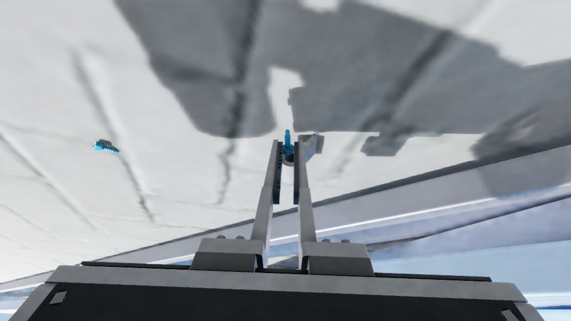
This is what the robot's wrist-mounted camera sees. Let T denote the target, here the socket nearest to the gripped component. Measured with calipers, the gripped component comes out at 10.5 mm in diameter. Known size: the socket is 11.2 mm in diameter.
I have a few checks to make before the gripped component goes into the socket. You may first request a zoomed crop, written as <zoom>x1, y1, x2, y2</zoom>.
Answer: <zoom>220, 110, 320, 210</zoom>
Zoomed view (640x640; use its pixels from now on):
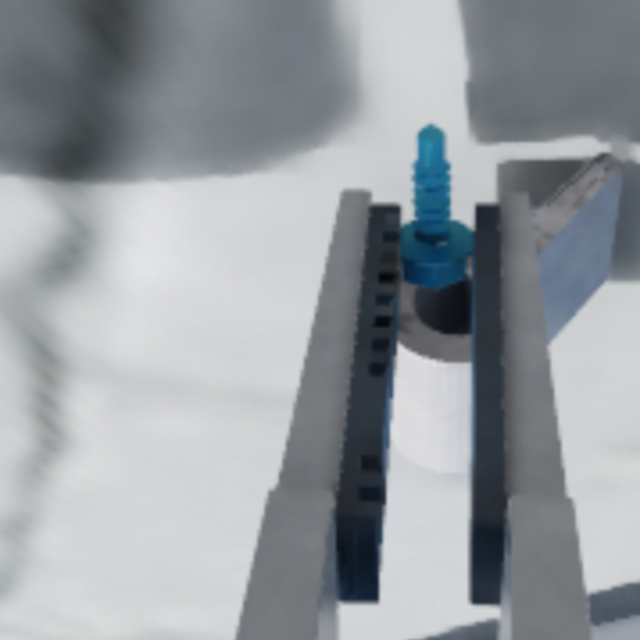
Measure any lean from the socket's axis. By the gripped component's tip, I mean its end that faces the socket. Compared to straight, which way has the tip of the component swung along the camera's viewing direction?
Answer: Toward the camera
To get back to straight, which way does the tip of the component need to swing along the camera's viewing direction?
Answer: Away from the camera
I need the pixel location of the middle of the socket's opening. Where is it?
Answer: [456, 300]
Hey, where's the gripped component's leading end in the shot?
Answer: [433, 272]
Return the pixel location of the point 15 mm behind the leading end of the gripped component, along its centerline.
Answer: [431, 166]
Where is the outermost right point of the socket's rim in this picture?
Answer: [501, 300]
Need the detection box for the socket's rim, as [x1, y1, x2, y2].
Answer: [412, 267, 500, 335]
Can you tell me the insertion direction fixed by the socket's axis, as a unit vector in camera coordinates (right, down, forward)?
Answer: [0.02, 0.61, 0.79]
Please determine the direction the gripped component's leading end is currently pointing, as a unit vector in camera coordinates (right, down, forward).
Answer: [0.02, 0.81, 0.58]
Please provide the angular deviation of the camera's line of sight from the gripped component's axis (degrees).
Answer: 57
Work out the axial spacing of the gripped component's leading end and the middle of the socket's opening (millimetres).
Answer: 6.3
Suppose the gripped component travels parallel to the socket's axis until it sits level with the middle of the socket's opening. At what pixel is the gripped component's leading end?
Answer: [433, 304]
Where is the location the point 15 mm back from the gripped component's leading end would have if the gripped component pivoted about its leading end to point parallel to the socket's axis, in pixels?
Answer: [432, 189]
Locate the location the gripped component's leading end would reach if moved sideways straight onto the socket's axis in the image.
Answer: [457, 269]
